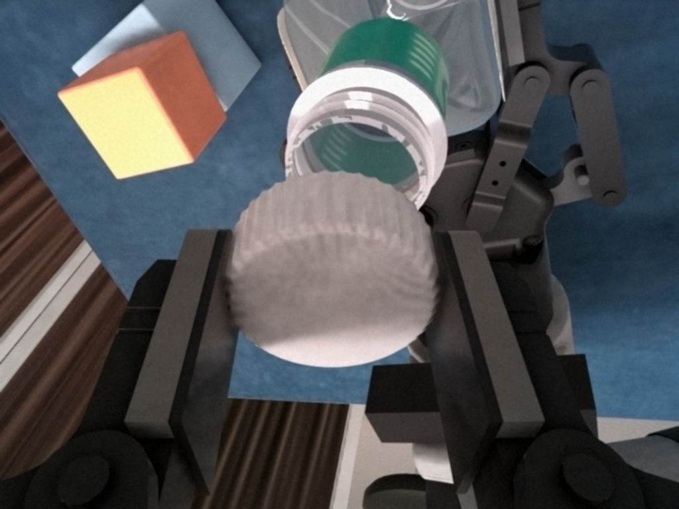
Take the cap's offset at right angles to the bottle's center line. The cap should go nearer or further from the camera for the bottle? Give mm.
Nearer, 3 mm.

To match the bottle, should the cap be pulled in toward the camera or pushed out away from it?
Pulled in

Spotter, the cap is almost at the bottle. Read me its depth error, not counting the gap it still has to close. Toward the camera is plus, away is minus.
-3 mm

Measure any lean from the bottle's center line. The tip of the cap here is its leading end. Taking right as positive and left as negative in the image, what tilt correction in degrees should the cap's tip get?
11°
